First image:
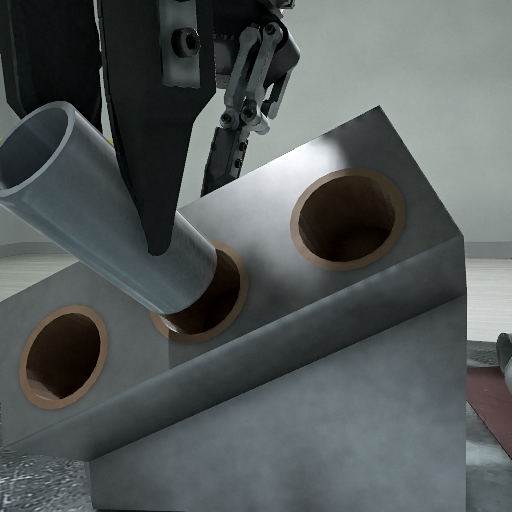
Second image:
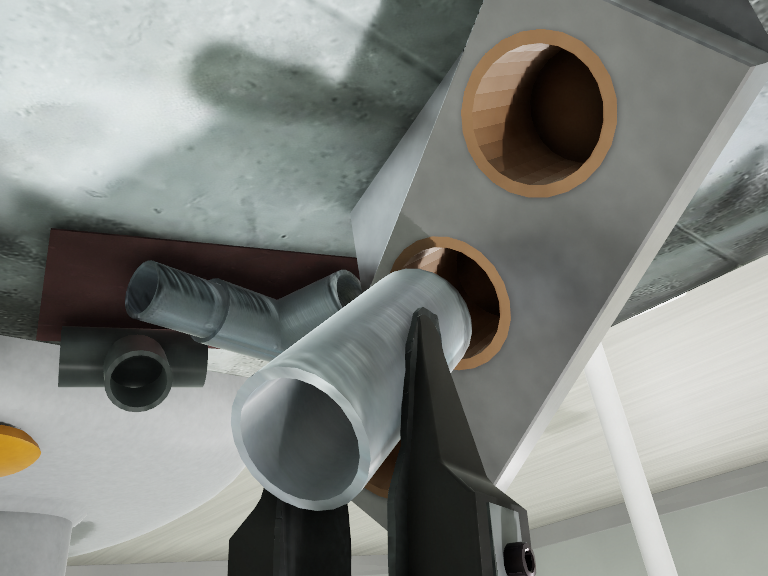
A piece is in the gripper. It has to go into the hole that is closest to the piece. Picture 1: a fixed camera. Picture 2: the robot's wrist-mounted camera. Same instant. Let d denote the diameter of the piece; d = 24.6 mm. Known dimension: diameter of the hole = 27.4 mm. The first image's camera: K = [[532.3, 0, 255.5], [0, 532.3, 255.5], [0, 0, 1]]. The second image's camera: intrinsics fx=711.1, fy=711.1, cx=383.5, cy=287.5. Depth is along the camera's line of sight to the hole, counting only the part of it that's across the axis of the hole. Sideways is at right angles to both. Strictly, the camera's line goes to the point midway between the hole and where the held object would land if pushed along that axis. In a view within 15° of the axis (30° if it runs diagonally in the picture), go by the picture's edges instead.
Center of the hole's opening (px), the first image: x=197, y=289
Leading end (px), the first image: x=178, y=273
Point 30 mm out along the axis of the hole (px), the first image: x=142, y=245
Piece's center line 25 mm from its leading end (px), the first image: x=118, y=223
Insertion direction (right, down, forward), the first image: [0.35, 0.42, 0.84]
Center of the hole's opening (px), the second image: x=445, y=304
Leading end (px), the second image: x=417, y=322
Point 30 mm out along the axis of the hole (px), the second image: x=374, y=350
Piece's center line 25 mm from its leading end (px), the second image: x=371, y=367
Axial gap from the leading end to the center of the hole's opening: 12.3 mm
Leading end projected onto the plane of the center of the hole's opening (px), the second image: x=444, y=305
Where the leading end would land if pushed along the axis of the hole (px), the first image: x=198, y=289
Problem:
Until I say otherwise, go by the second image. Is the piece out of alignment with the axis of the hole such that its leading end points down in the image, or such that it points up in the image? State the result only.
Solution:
Up
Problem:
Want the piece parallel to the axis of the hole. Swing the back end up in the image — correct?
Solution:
Yes
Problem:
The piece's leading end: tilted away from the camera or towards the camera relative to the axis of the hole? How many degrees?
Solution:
8.1° away
